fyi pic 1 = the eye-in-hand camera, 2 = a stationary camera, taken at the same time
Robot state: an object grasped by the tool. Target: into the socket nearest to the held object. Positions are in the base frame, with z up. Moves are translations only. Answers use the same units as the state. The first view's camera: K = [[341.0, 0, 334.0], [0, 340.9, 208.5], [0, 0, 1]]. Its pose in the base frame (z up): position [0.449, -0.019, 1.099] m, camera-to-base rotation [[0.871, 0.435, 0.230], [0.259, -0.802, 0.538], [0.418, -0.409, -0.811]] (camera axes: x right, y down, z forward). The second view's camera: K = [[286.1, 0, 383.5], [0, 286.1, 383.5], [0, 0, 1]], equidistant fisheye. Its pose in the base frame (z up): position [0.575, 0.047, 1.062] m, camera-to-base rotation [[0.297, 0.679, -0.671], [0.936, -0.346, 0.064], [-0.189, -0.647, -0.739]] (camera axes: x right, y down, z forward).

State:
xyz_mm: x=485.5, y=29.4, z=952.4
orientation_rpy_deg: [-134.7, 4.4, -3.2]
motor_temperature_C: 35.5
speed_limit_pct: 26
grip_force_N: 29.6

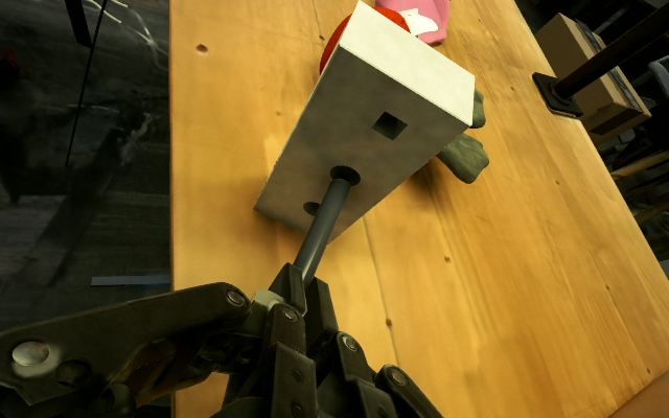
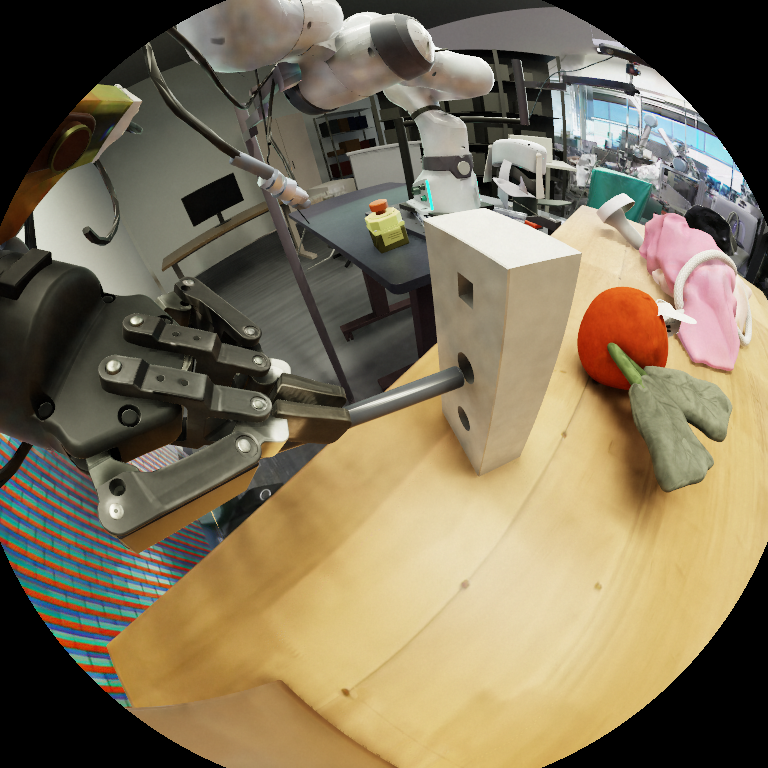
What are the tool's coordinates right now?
x=485.5, y=29.4, z=952.4
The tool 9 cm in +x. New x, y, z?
x=575.5, y=29.4, z=952.4
